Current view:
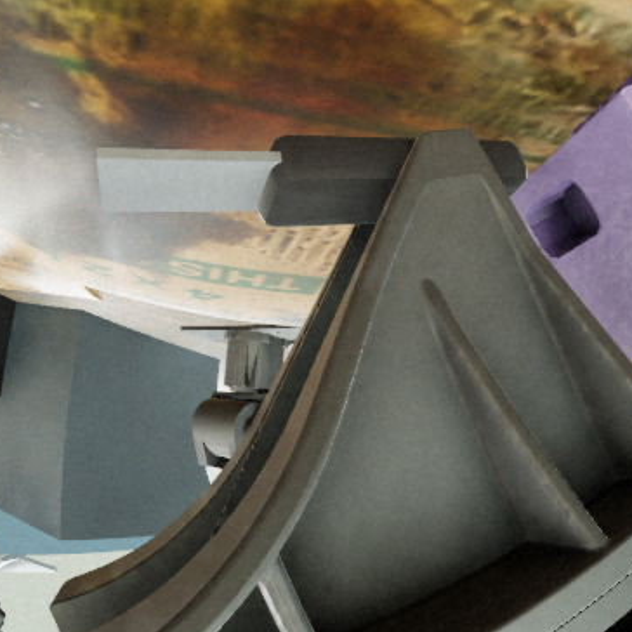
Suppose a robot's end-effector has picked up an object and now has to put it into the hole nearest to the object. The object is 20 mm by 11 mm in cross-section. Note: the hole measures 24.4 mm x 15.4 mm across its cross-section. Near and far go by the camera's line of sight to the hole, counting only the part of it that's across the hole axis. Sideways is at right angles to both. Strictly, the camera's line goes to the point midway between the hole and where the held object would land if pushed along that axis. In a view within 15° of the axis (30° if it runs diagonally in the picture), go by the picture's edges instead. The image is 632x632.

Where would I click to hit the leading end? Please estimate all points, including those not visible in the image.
[507, 179]
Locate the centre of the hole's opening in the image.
[560, 220]
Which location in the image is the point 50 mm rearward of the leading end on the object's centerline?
[293, 183]
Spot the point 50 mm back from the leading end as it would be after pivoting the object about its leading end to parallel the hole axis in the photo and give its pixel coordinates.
[309, 263]
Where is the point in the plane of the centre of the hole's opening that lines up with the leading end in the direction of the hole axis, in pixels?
[544, 162]
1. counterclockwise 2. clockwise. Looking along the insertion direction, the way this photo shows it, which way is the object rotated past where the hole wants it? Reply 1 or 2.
1
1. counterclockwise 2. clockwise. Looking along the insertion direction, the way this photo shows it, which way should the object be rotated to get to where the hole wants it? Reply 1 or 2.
2
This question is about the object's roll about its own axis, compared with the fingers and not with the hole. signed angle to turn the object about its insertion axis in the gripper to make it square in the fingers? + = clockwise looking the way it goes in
+6°
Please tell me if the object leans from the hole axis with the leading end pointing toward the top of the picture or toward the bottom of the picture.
down
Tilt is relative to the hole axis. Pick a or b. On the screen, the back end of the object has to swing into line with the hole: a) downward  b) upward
a
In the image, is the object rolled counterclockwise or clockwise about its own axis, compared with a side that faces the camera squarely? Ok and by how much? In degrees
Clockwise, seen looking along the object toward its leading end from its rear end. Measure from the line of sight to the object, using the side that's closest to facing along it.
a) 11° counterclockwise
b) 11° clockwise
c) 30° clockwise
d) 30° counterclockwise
d
